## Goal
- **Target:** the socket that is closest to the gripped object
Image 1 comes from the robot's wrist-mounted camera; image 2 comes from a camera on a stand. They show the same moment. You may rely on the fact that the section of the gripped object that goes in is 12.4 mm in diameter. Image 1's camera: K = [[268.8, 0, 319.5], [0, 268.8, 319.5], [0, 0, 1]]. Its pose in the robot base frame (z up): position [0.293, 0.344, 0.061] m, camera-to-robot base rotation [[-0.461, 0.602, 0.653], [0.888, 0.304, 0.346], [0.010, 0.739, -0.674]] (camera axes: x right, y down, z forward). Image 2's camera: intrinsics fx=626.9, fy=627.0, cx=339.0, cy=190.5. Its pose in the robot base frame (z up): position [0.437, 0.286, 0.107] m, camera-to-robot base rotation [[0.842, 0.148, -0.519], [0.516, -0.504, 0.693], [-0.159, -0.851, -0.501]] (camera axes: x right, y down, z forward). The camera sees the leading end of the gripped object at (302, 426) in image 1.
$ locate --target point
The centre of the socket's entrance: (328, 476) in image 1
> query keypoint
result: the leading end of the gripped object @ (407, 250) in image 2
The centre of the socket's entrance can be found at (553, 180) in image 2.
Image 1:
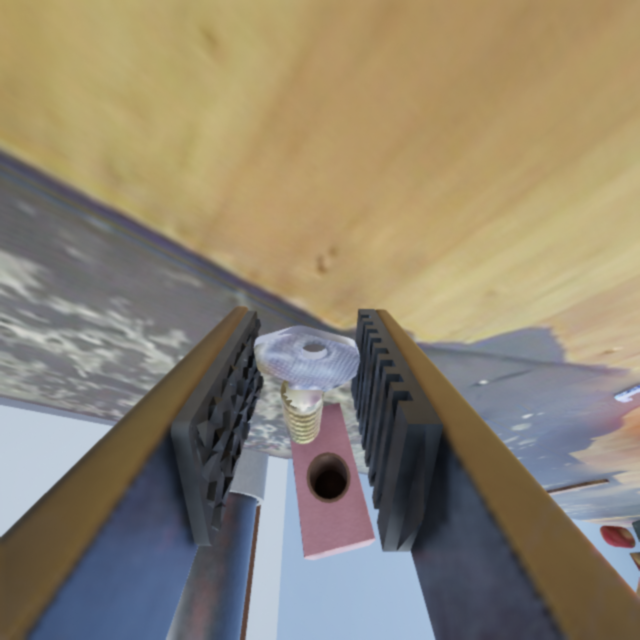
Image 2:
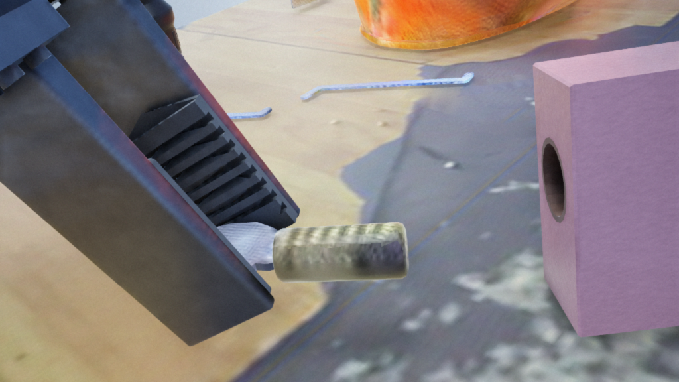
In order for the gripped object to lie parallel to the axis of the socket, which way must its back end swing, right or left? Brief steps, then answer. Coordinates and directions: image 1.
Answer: Leading end at (302, 426)
50 mm back along its center line: (302, 341)
If it were straight, that would be at (274, 338)
The difference has a component of 28.0 px right
At about 4.64 px/mm, that's 28.0 / 4.64 = 6.0 mm
Its back end leans asin(6.0 / 50) = 7° that way, so its leading end points left
Answer: left
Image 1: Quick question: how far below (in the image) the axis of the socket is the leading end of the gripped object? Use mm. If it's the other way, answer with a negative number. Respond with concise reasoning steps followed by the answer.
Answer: Leading end at (302, 426), socket at (328, 476)
Gap along the axis ≈ 33.6 mm
Pushed straight in, it lands at (311, 455)
Its miss has a component of 21.0 px up in the image
Scale that way ≈ 2.55 px/mm
Offset = 21.0 / 2.55 = 8.2 mm
Answer: -8.2
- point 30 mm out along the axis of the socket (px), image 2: (416, 198)
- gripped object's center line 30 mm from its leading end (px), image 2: (275, 256)
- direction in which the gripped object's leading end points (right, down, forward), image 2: [0.98, -0.06, -0.18]
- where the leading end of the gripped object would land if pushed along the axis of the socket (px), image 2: (562, 230)
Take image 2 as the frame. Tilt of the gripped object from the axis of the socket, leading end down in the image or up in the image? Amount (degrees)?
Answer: down, 5°
